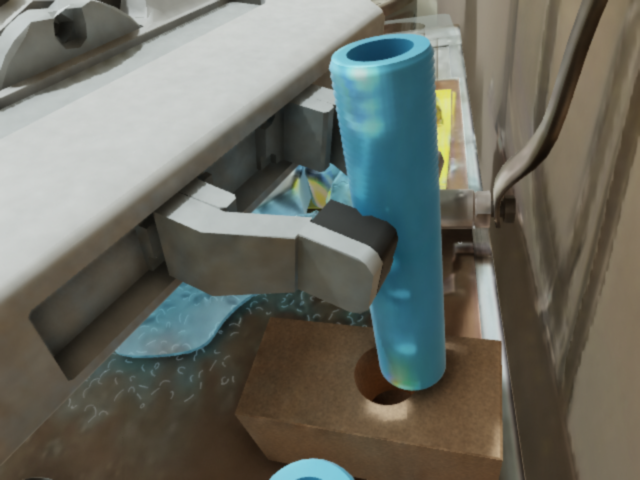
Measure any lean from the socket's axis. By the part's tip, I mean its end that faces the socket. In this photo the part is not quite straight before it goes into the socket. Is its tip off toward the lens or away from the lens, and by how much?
Toward the lens, 8.2°
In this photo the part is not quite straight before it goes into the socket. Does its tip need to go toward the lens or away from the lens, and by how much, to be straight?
Away from the lens, 8.2°
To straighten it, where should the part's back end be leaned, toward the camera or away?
It should be leaned toward the camera.
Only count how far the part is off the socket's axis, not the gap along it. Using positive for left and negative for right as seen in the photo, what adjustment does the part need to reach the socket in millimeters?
+8.5 mm
